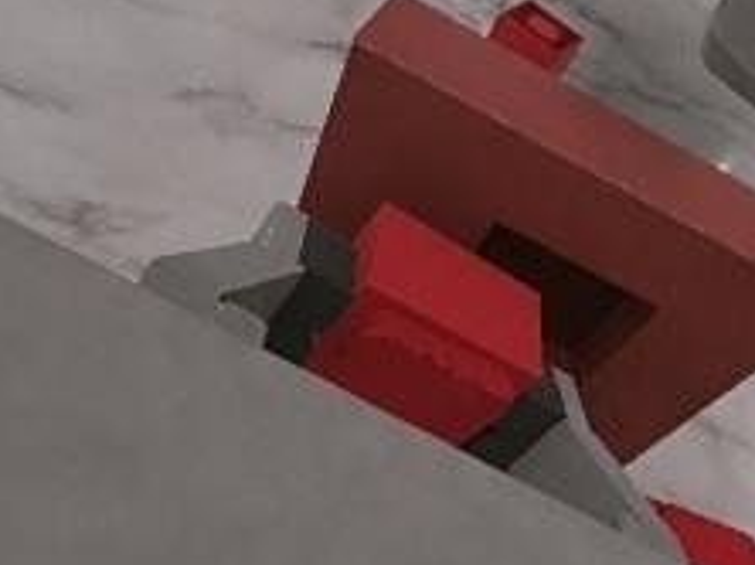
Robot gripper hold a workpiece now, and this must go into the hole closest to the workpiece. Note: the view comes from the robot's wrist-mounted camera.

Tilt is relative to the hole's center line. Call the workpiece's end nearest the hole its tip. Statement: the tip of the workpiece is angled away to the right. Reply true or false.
false
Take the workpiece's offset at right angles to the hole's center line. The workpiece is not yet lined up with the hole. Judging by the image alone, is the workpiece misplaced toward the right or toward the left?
Toward the left
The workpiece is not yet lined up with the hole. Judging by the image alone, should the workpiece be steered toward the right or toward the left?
Toward the right
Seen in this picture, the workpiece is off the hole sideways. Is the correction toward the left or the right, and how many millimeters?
Toward the right, 21.6 mm
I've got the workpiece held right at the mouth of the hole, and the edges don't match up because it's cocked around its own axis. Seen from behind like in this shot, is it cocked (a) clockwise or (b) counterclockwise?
a
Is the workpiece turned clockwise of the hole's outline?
Yes.
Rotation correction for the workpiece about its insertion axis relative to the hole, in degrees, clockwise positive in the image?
-11
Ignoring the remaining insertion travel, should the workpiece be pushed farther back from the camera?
Yes.
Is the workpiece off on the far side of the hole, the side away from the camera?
No
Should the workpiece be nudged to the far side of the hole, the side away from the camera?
Yes
